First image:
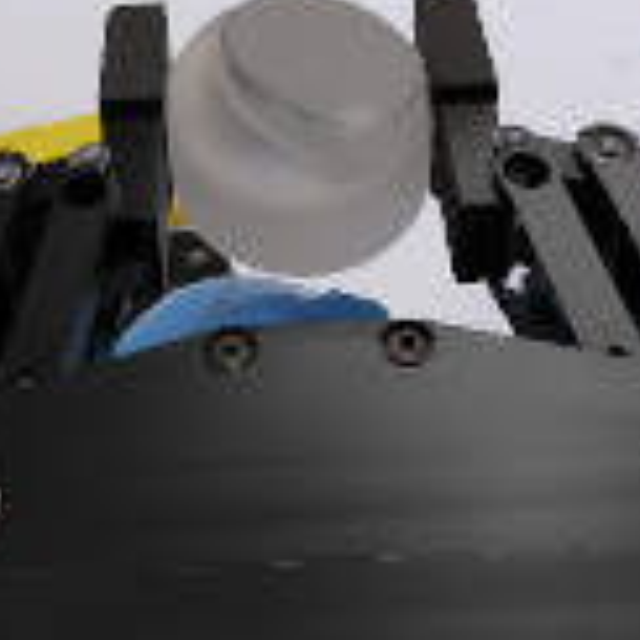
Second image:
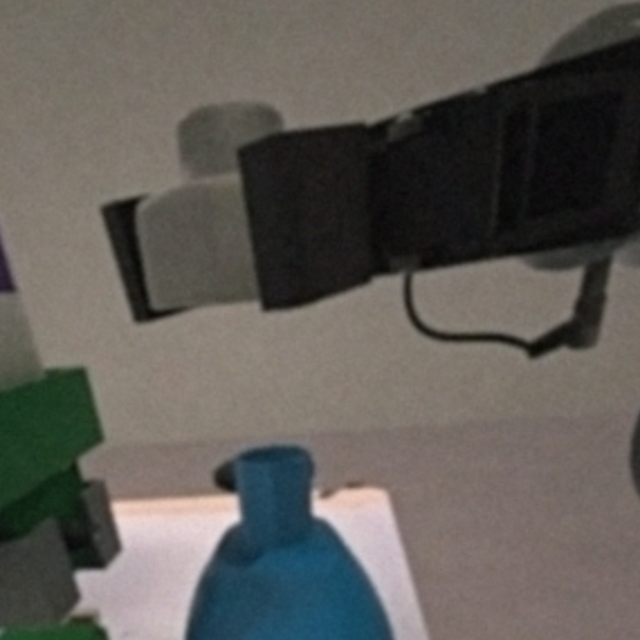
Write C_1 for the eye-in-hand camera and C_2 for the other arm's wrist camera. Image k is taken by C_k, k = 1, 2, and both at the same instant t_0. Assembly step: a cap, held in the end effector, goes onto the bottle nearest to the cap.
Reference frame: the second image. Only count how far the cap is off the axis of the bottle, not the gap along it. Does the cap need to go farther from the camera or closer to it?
Farther from the camera, by 8.7 mm.
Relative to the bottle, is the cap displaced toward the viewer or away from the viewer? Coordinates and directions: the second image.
Toward the viewer
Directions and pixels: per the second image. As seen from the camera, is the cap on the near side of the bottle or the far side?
near
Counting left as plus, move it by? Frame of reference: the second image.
-3.2 mm
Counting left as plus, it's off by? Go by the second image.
3.2 mm
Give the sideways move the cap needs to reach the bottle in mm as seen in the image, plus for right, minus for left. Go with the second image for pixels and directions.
+3.2 mm
